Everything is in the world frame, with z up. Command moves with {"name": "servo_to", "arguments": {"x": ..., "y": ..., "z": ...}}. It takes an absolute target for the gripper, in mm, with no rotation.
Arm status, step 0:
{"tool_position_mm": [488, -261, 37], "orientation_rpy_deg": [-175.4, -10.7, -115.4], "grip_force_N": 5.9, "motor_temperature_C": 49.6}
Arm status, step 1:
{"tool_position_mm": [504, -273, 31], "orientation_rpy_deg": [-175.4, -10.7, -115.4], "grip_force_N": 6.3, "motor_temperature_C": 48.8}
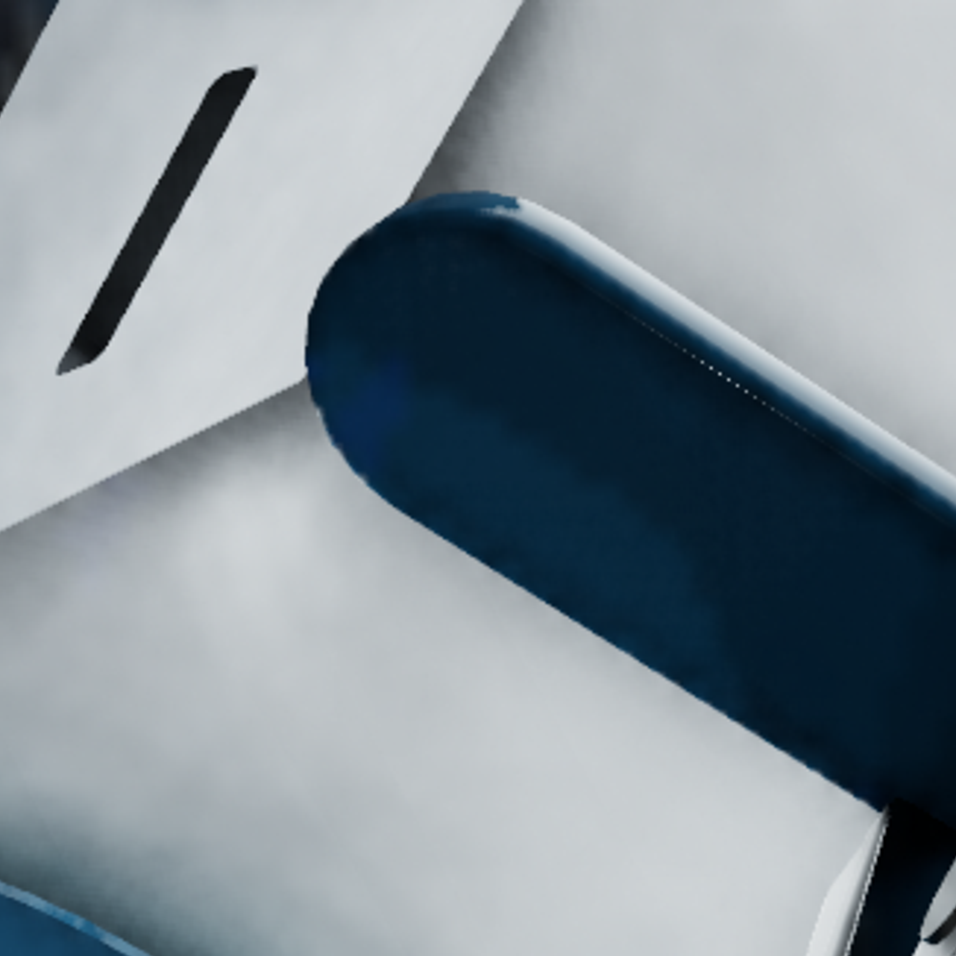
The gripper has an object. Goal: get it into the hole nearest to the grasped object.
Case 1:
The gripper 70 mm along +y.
{"name": "servo_to", "arguments": {"x": 504, "y": -203, "z": 31}}

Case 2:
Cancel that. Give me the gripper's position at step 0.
[488, -261, 37]
